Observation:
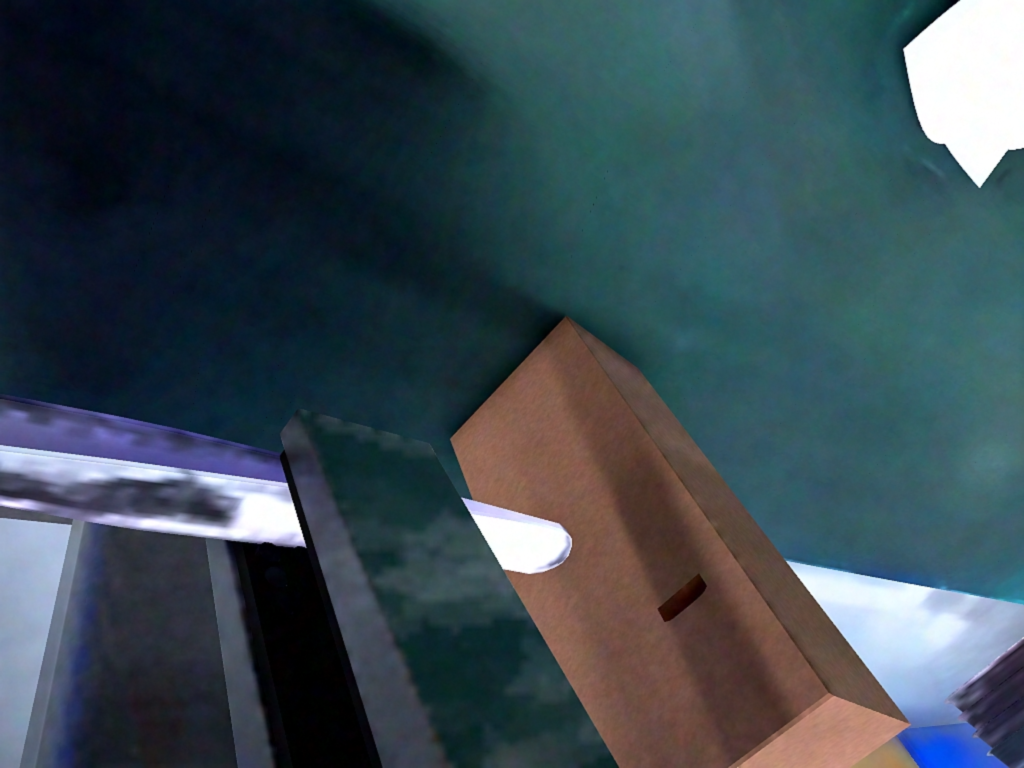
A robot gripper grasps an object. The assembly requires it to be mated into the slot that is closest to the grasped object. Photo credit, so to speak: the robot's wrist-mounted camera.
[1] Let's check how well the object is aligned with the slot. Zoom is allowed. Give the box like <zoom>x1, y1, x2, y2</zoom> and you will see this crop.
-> <zoom>430, 420, 740, 730</zoom>
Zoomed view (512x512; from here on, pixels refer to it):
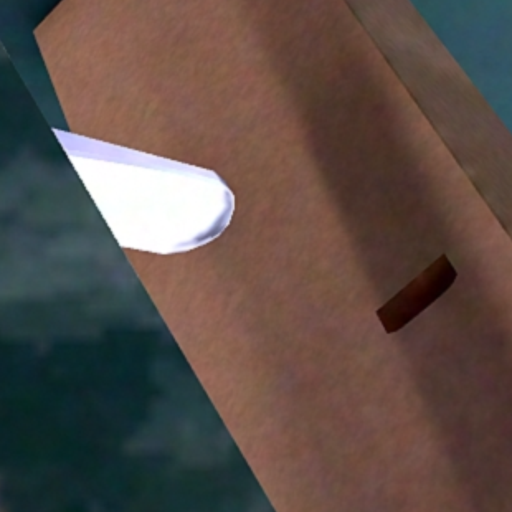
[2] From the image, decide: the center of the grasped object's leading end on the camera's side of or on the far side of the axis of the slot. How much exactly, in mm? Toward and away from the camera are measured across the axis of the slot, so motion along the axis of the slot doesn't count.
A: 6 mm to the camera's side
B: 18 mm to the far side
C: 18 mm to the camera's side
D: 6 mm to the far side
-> D
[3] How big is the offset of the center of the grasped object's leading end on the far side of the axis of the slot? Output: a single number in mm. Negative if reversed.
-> 6
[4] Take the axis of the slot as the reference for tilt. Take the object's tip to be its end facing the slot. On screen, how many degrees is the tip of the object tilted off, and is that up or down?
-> 8°, up
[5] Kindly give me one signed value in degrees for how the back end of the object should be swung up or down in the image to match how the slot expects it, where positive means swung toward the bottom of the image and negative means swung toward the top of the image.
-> -8°
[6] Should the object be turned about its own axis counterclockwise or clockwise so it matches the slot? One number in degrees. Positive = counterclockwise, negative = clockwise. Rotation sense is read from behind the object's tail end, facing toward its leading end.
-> -2
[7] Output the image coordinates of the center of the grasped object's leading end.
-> (219, 220)
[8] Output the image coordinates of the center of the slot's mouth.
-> (417, 295)
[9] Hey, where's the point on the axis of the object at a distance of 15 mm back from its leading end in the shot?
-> (116, 201)
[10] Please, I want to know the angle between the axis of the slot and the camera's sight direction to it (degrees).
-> 34°
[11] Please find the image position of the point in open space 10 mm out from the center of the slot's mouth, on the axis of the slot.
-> (369, 275)
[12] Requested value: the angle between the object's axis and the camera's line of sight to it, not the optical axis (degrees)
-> 43°
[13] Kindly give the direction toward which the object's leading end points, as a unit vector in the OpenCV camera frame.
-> [0.72, 0.27, 0.64]
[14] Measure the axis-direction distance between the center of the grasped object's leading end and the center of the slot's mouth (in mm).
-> 30 mm
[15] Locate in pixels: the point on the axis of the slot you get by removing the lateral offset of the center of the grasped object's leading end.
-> (260, 227)
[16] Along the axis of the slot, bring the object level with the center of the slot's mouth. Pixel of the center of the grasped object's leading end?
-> (376, 287)
